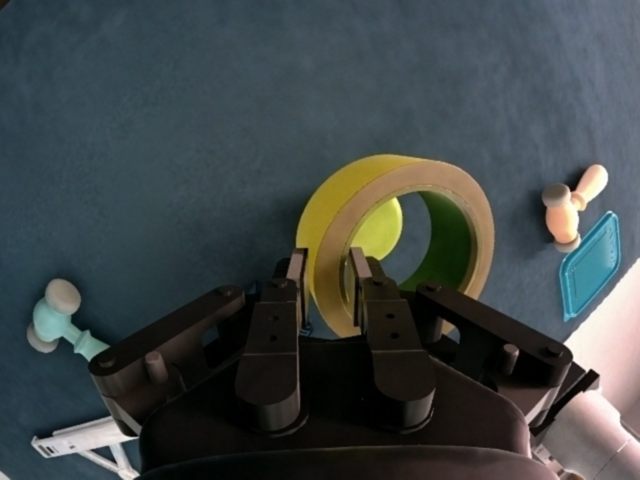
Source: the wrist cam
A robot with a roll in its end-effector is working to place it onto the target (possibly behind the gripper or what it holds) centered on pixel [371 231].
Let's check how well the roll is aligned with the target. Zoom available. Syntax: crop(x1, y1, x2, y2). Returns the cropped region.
crop(280, 50, 550, 320)
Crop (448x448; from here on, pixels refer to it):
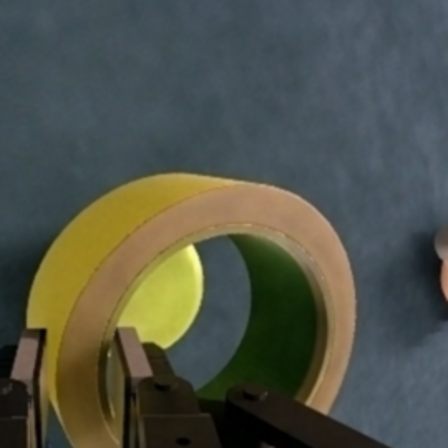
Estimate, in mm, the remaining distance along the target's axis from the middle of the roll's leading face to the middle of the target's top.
3.5 mm
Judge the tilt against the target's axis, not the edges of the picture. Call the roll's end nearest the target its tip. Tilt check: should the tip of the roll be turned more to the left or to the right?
right
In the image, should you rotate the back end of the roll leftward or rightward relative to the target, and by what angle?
Leftward, 3°
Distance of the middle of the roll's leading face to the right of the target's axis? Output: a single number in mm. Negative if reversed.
4.3
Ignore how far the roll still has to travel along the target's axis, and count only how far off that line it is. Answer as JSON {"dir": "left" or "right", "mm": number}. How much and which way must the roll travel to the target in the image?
{"dir": "left", "mm": 4.3}
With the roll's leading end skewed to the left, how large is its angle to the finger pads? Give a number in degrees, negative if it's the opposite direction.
13
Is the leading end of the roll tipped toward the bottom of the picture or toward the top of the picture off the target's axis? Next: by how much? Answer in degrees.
up, 2°
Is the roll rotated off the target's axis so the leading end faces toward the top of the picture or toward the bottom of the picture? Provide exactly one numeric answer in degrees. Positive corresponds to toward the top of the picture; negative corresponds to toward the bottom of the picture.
2
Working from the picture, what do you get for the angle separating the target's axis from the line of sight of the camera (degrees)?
24°
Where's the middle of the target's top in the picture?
(151, 301)
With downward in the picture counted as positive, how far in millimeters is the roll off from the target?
+3.3 mm
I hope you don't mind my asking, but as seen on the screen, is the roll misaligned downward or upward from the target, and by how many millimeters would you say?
Downward, 3.3 mm
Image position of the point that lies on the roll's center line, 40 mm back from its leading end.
(214, 348)
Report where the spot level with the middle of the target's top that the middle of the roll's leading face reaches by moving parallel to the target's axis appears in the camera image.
(161, 309)
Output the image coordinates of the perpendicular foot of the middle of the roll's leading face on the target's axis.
(154, 303)
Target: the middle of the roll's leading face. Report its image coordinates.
(165, 311)
